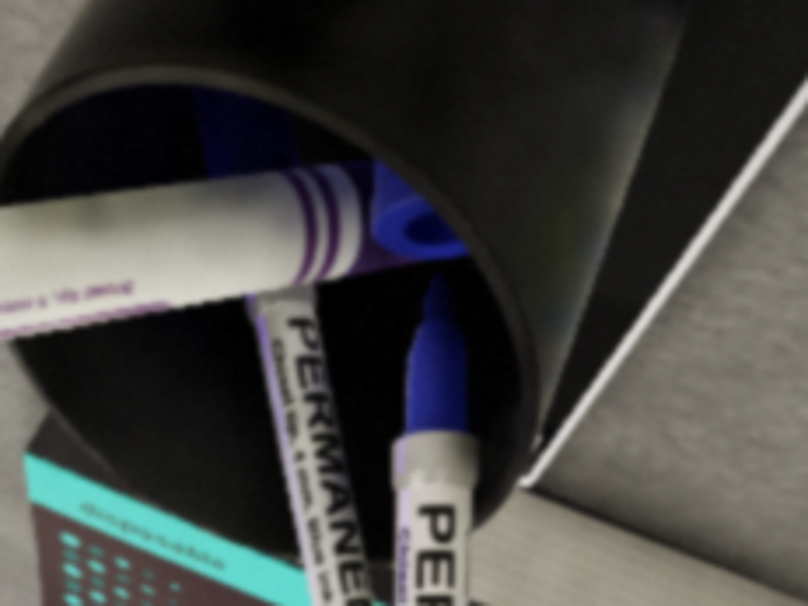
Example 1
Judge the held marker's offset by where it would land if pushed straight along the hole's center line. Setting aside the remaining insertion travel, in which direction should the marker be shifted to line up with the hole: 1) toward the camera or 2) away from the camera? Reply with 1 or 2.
2

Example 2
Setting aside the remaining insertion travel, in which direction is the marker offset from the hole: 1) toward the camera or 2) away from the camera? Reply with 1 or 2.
1
